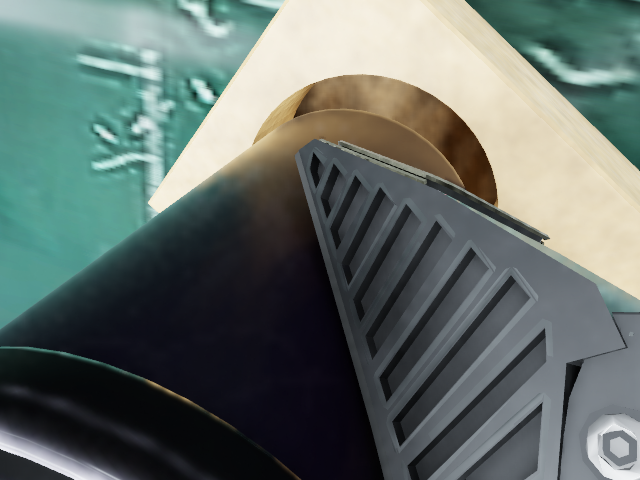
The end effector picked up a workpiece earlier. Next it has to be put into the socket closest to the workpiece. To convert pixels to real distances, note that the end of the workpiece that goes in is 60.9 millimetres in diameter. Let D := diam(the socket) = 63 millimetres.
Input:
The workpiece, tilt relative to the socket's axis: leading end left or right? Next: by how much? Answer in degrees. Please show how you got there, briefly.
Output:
Leading end at [349, 230]
50 mm back along its center line: [270, 355]
If it were straight, that would be at [270, 353]
The difference has a component of 0.4 px left
At about 5.49 px/mm, that's 0.4 / 5.49 = 0.1 mm
Its back end leans asin(0.1 / 50) = 0° that way
So: 0°

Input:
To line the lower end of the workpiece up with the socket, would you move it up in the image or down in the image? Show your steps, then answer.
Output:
Leading end at [349, 230], socket at [362, 206]
Gap along the axis ≈ 2.1 mm
Pushed straight in, it lands at [351, 226]
Its miss has a component of 21.7 px down in the image
Scale that way ≈ 3.66 px/mm
Offset = 21.7 / 3.66 = 5.9 mm
So: up
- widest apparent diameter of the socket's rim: 260 px
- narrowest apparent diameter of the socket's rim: 232 px
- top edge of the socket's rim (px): [368, 74]
